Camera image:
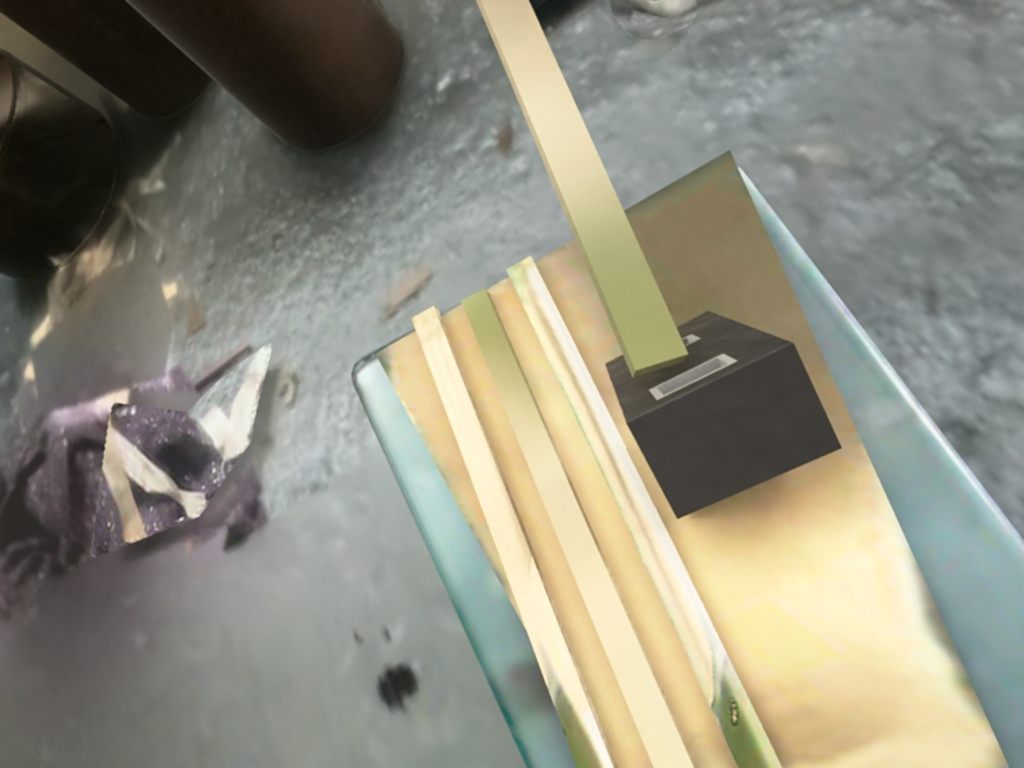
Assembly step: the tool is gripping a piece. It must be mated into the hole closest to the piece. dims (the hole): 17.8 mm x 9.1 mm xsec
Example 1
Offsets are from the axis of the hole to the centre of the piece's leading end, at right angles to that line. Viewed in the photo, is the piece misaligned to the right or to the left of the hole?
Left
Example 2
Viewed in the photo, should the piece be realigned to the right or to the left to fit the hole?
Right
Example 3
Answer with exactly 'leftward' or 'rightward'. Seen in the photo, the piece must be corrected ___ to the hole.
rightward
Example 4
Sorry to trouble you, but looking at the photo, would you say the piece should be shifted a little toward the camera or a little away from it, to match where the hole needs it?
toward
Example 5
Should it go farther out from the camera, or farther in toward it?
Farther in toward the camera, 3.0 mm.
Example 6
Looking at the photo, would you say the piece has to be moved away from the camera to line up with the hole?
No
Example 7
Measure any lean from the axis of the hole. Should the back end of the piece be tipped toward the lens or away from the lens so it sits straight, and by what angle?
Toward the lens, 26°
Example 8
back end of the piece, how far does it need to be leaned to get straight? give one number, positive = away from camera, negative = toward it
-26°
